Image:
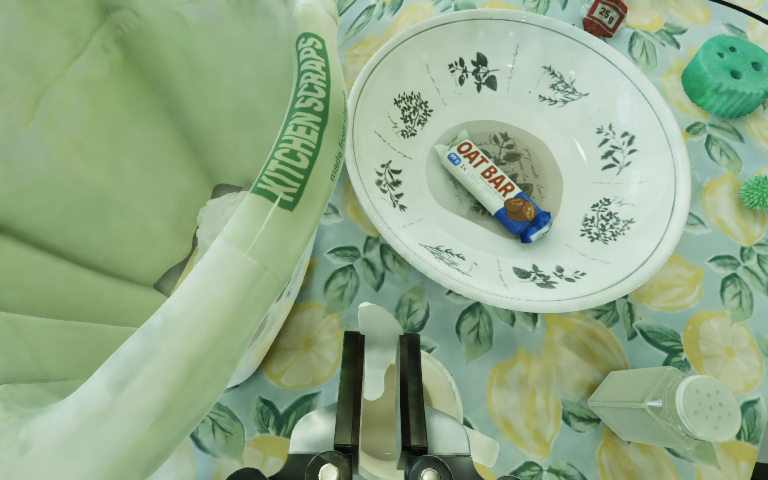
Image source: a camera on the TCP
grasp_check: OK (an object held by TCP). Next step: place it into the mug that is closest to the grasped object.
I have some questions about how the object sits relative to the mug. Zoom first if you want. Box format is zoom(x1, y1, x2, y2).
zoom(200, 150, 530, 480)
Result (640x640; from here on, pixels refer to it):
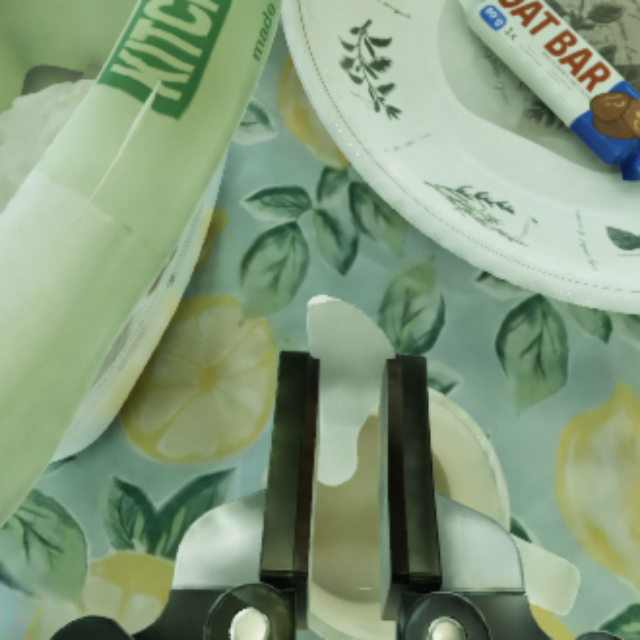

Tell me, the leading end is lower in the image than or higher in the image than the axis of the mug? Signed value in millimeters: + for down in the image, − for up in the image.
-7

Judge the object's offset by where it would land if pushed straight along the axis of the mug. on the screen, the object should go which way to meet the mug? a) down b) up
a

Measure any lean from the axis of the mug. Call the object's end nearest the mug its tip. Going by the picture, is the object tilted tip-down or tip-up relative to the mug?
tip-down

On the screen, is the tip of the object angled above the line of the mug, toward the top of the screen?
No

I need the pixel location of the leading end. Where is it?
[331, 482]

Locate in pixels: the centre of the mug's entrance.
[386, 507]

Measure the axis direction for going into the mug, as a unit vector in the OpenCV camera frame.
[-0.05, 0.38, 0.92]

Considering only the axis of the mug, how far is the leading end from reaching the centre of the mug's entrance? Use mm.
Can't tell exactly when looking along the axis: probably 0 to 13 mm. A look from the side would help.

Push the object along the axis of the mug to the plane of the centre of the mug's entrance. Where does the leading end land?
[331, 482]

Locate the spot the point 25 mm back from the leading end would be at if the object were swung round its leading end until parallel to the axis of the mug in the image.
[333, 481]

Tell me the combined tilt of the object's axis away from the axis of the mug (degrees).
8
